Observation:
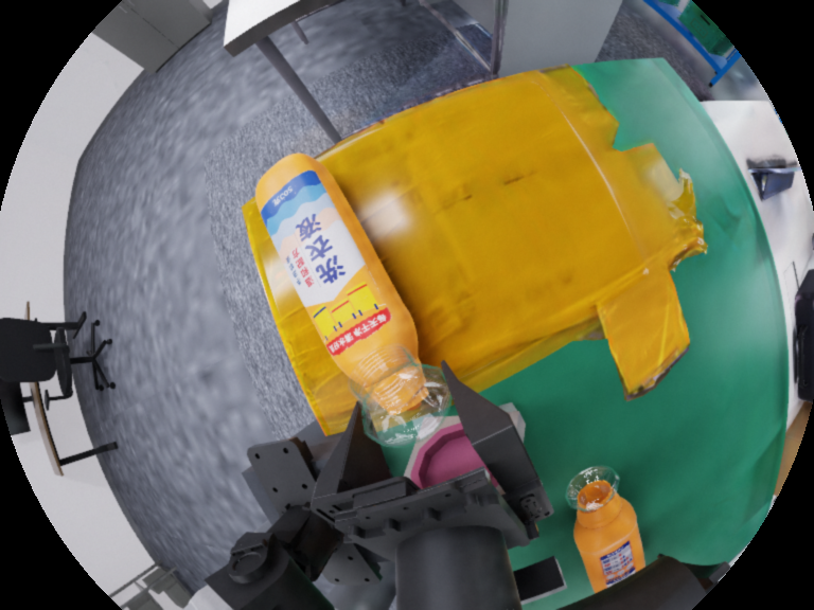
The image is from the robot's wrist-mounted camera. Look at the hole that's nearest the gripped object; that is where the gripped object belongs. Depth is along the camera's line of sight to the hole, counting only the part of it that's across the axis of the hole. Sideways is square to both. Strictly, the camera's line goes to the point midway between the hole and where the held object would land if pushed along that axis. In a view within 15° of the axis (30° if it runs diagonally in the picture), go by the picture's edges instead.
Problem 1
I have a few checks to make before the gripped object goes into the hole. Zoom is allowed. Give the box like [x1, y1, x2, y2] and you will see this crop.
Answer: [330, 310, 550, 530]
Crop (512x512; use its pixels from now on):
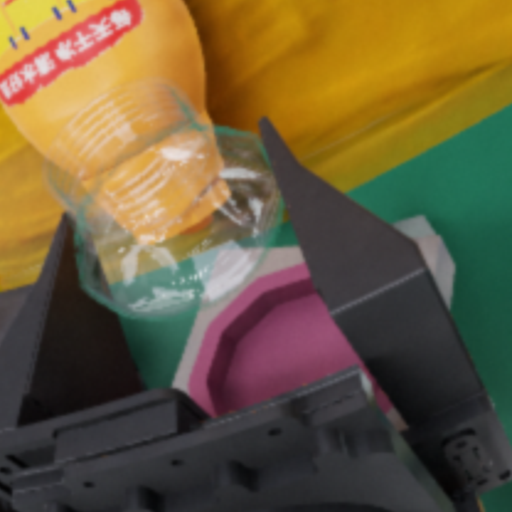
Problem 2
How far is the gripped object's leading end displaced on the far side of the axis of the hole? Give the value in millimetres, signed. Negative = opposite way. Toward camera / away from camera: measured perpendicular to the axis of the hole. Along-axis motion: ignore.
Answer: +13.6
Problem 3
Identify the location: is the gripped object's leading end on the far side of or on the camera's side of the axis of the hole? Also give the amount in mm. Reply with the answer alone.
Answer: Far side, 13.6 mm
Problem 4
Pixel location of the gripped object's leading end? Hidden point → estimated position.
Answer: (188, 232)
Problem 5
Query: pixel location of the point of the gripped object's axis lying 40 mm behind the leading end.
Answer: (115, 140)
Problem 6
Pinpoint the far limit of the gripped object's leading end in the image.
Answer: (143, 187)
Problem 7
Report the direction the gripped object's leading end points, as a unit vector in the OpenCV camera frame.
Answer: [0.47, 0.78, 0.41]
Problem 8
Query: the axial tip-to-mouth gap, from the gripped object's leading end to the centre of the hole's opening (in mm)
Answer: 65.1 mm
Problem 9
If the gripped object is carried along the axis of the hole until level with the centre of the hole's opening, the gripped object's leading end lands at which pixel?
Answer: (283, 327)
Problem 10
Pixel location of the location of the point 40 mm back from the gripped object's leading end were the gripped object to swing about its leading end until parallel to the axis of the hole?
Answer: (107, 146)
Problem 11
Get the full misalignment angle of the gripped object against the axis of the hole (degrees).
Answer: 3 degrees
